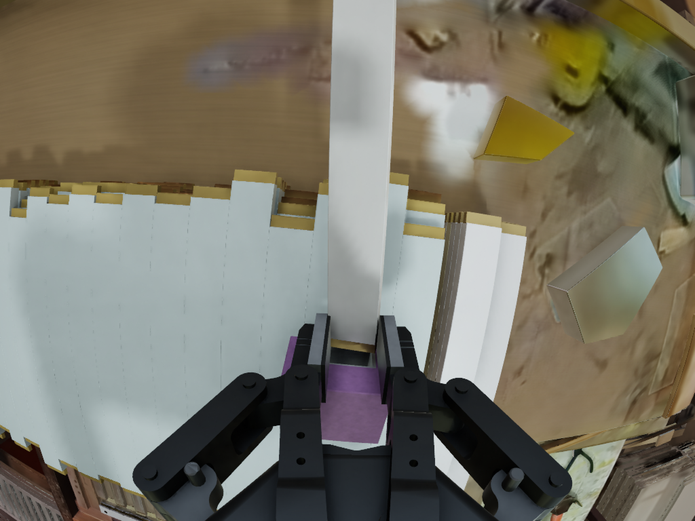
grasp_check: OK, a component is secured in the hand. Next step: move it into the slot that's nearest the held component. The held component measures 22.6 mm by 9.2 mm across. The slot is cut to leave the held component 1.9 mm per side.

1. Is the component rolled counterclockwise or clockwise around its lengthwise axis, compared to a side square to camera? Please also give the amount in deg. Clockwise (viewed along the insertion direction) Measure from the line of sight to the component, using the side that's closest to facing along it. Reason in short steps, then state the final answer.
Across its leading end, its midline runs from [329, 343] to [375, 350]
Square to the camera, that would run from [329, 346] to [376, 348]
So it's rolled about 10° clockwise
Final answer: Clockwise, 10 deg

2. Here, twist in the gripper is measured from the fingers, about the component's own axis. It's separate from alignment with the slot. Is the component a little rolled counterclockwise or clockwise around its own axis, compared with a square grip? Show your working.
Across its leading end, its midline runs from [329, 343] to [375, 350]
Square in the fingers, that would run from [329, 346] to [376, 347]
So it's rolled about 12° clockwise
Final answer: Clockwise

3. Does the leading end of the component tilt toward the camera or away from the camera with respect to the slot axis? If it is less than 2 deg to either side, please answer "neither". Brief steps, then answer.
If it were straight, the component would be seen about 50° from end-on
It's seen about 53° from end-on
Its rear end leans 53 - 50 = 3° away from the camera, so its leading end points toward the camera
Final answer: Toward

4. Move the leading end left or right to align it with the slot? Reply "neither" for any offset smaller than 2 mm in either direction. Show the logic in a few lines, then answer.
Leading end at [352, 347], slot at [345, 355]
Gap along the axis ≈ 6.0 mm
Pushed straight in, it lands at [351, 356]
Its miss has a component of 5.6 px right
Scale that way ≈ 2.03 px/mm
Offset = 5.6 / 2.03 = 2.8 mm
Final answer: Left

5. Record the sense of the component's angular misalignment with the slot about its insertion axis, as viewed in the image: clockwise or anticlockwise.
clockwise

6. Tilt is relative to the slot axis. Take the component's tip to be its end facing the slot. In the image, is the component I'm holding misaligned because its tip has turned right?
Yes
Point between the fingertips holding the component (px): [354, 339]
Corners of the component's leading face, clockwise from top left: [331, 341], [376, 347], [375, 353], [328, 346]
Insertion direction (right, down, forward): [-0.12, 0.89, 0.45]
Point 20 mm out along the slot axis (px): [350, 323]
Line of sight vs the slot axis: 48 deg
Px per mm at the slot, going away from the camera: 1.3
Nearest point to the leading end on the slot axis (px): [346, 346]
